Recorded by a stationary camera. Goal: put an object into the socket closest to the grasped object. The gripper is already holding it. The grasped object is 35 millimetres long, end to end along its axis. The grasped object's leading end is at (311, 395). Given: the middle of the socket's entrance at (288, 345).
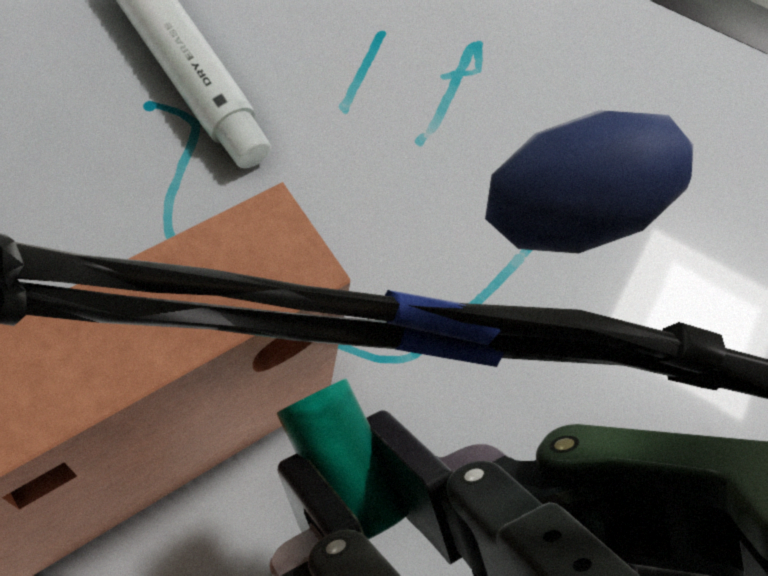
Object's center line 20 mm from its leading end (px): (348, 471)
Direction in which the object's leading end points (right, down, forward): [-0.45, -0.89, 0.08]
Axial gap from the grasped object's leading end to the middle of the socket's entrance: 11 mm
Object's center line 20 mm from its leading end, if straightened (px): (357, 465)
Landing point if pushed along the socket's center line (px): (286, 356)
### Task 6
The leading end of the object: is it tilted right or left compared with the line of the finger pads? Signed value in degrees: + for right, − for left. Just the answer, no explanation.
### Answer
-0.9
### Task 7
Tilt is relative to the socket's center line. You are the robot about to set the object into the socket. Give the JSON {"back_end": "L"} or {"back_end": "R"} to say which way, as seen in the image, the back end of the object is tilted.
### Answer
{"back_end": "L"}
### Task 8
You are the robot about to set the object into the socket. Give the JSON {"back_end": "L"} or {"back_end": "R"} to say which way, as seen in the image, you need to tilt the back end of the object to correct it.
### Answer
{"back_end": "R"}
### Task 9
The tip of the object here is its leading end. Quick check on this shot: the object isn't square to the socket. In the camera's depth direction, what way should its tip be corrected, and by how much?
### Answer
Away from the camera, 13.1°
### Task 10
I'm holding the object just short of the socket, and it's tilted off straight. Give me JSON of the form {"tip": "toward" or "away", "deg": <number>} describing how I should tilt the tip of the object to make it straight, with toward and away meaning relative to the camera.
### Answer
{"tip": "away", "deg": 13.1}
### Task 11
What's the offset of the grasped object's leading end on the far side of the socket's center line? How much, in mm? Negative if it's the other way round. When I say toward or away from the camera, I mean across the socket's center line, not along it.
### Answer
7
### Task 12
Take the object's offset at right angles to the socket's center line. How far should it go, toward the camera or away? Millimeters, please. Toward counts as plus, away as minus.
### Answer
+7 mm
